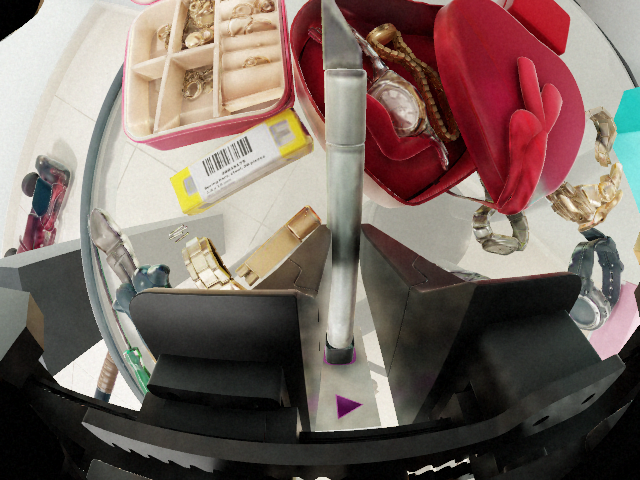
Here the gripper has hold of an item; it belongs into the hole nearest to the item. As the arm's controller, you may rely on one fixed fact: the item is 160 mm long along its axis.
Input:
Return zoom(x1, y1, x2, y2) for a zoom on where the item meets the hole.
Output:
zoom(270, 280, 400, 410)
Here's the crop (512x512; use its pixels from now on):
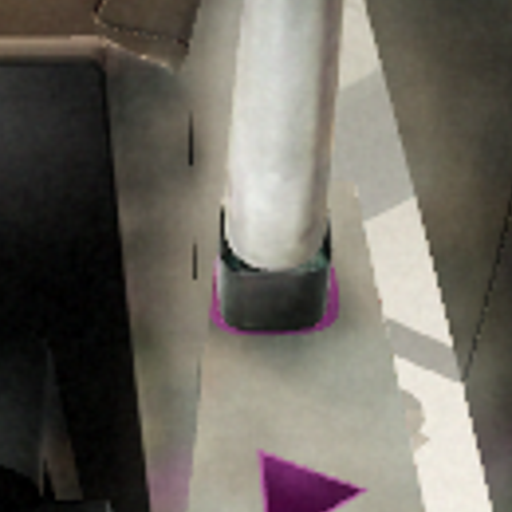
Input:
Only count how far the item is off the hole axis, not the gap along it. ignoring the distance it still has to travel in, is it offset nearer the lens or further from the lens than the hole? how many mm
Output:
nearer the lens, 2.0 mm
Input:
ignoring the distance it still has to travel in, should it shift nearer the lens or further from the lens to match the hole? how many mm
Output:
further from the lens, 2.0 mm
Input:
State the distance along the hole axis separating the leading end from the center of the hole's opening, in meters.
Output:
0.0009
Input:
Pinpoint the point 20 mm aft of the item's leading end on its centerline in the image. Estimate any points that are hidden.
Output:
[276, 203]
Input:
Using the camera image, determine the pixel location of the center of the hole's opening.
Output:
[272, 288]
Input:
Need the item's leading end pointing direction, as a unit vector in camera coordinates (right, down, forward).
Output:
[0.02, 0.85, 0.53]
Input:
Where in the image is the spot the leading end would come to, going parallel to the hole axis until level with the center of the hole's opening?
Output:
[271, 299]
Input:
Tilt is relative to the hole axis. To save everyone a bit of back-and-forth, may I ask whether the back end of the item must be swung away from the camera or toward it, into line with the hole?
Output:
Away
